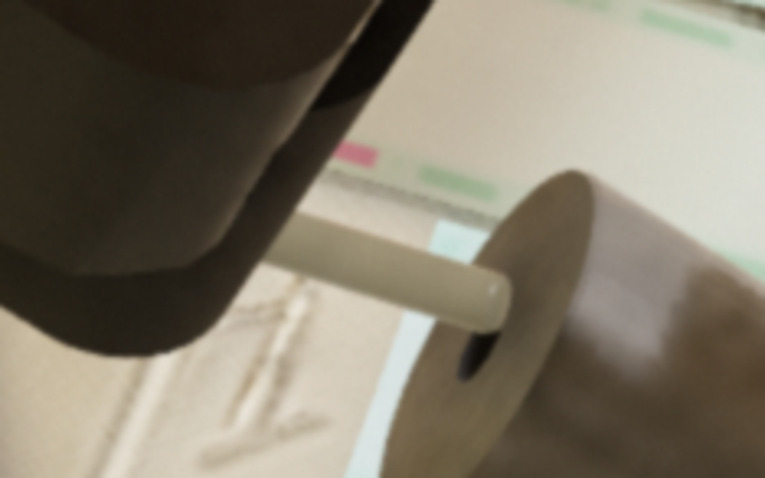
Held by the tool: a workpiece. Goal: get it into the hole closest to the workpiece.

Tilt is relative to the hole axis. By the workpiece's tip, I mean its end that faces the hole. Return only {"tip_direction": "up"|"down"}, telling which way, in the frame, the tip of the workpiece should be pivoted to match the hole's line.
{"tip_direction": "down"}
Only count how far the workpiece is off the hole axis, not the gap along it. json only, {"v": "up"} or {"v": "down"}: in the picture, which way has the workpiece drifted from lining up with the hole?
{"v": "up"}
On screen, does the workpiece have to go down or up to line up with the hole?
Down
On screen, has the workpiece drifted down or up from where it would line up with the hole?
Up
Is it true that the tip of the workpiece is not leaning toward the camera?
No
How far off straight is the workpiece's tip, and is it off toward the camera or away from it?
33°, toward the camera
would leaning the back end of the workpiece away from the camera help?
no
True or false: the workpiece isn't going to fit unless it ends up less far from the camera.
False
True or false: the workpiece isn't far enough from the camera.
True
